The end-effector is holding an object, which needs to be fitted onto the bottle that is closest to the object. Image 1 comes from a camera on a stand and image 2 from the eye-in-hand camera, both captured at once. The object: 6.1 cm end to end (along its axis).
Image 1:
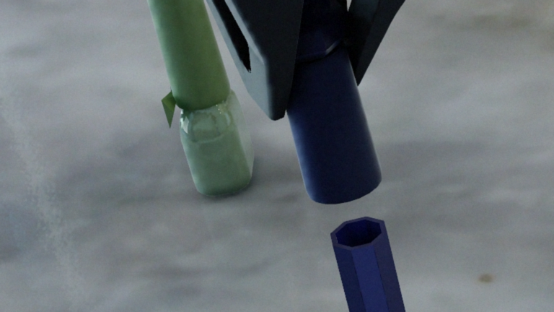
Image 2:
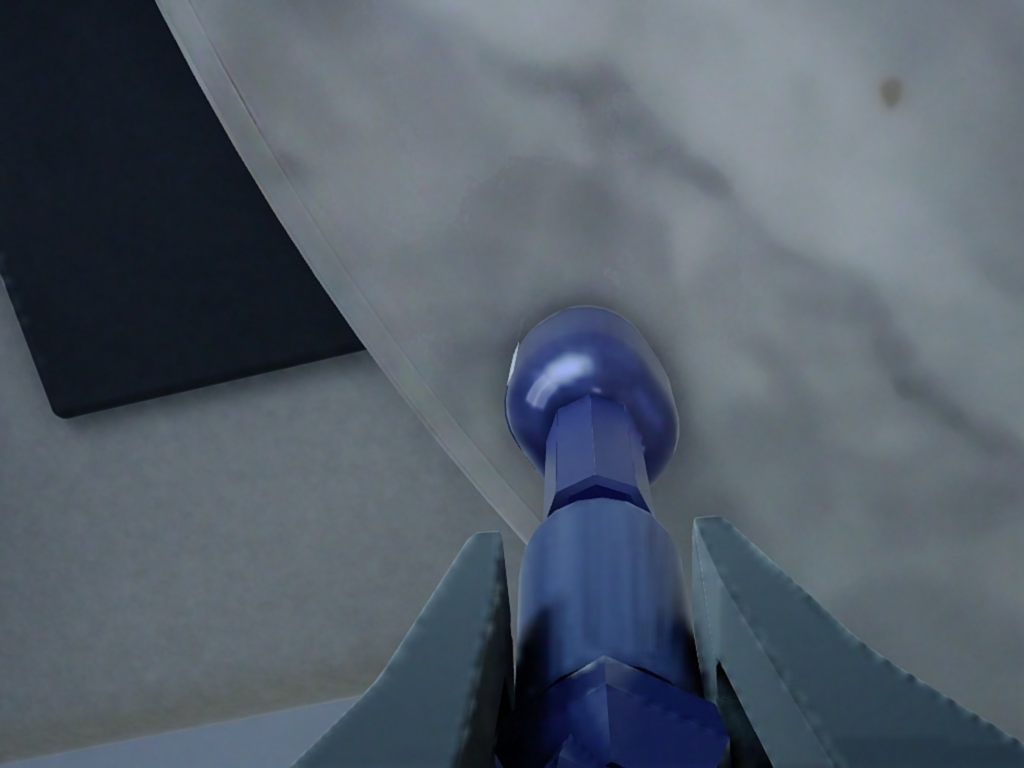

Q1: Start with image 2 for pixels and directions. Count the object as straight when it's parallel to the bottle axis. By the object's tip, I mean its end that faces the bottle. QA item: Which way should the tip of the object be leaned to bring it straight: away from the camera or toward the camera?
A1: The tip should be leaned 3° toward the camera.
